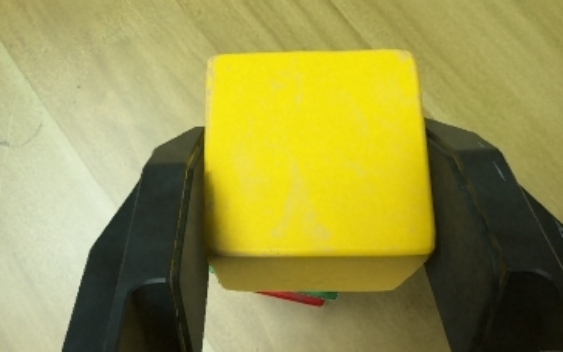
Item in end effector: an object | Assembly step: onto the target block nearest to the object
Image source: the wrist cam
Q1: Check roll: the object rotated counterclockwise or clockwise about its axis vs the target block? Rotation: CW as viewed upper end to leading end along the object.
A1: counterclockwise

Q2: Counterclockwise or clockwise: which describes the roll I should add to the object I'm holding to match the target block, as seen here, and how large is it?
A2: Clockwise, 13°.

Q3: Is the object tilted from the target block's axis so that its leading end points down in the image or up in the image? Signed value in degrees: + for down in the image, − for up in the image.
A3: 9

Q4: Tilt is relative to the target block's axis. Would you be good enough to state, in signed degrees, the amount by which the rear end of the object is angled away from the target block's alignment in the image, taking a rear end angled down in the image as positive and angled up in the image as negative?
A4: -9°

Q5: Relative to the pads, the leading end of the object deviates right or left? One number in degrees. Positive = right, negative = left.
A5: 0

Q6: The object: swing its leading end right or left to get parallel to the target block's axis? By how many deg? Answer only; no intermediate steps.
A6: right, 1°

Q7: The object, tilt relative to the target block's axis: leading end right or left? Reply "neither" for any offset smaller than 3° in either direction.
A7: neither
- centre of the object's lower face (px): [304, 210]
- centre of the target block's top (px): [285, 221]
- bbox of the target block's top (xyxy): [205, 145, 363, 302]
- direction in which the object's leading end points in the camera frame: [0.07, 0.32, 0.95]
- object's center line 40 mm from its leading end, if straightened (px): [310, 178]
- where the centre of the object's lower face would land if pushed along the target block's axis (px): [301, 226]
